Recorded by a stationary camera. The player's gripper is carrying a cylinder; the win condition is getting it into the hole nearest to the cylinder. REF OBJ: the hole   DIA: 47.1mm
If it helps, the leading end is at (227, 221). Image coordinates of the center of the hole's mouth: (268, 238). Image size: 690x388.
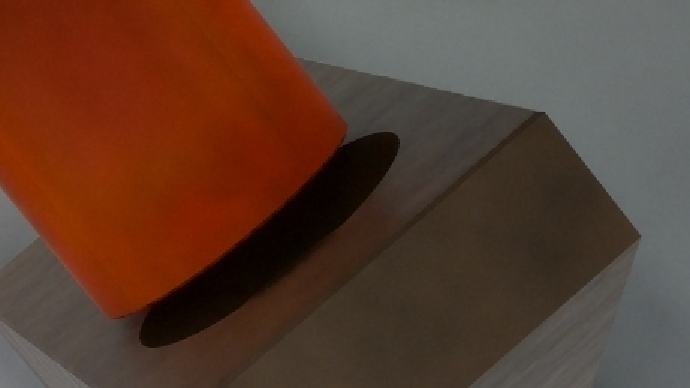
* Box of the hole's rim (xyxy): [139, 132, 399, 347]
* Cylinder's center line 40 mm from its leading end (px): (56, 8)
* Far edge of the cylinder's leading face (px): (212, 202)
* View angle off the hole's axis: 77 degrees
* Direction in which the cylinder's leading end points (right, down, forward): [0.61, 0.77, 0.19]
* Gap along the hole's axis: 3 mm
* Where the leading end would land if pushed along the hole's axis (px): (238, 234)
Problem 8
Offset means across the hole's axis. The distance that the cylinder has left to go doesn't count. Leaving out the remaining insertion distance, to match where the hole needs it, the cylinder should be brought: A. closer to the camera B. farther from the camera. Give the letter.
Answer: A
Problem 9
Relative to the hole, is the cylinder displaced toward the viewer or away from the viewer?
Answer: Away from the viewer
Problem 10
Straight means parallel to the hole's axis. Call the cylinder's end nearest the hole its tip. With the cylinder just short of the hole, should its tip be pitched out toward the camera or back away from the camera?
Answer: Back away from the camera
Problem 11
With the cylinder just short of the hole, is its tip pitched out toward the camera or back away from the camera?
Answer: Out toward the camera
